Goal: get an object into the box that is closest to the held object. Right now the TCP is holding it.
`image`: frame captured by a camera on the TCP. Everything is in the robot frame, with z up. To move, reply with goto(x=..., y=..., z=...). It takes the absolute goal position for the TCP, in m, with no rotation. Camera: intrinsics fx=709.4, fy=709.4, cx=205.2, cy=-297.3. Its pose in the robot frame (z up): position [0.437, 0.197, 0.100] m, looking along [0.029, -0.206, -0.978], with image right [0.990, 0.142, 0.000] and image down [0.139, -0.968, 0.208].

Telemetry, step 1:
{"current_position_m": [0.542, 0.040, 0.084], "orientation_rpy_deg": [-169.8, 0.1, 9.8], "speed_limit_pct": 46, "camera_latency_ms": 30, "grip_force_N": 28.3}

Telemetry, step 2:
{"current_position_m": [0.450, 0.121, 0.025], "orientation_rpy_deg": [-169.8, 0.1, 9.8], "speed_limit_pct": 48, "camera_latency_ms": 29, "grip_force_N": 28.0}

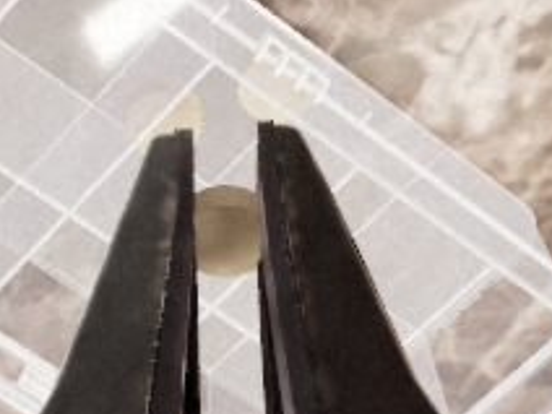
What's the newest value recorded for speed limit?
48%
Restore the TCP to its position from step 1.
goto(x=0.542, y=0.040, z=0.084)
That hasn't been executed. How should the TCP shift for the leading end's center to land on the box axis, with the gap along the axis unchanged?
goto(x=0.448, y=0.121, z=0.025)
